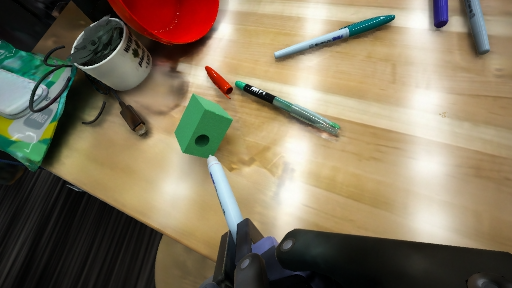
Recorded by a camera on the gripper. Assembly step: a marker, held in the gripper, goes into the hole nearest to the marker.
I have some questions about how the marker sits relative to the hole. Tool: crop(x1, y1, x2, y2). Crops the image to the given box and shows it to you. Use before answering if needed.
crop(140, 110, 240, 210)
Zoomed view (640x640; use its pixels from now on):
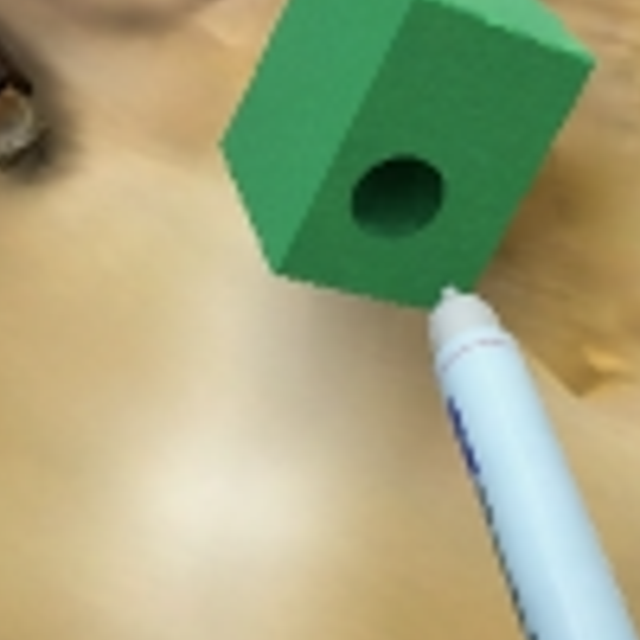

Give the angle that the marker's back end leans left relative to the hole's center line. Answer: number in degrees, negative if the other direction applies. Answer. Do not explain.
6

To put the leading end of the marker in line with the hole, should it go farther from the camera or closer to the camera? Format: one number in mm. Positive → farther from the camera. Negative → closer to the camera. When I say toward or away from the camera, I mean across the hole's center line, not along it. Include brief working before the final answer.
Leading end at (447, 288), hole at (398, 198)
Gap along the axis ≈ 21.0 mm
Pushed straight in, it lands at (402, 210)
Its miss has a component of 12.3 px farther from the camera
Scale that way ≈ 5.86 px/mm
Offset = 12.3 / 5.86 = 2.1 mm
Answer: -2.1

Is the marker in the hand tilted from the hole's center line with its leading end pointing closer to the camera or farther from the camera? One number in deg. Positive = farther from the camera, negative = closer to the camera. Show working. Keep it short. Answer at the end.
Leading end at (447, 288)
50 mm back along its center line: (558, 578)
If it were straight, that would be at (597, 543)
The difference has a component of 11.5 px farther from the camera
At about 6.15 px/mm, that's 11.5 / 6.15 = 1.9 mm
Its back end leans asin(1.9 / 50) = 2° that way, so its leading end points closer to the camera
Answer: -2

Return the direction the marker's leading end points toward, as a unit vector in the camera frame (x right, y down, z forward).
[-0.39, -0.57, 0.72]
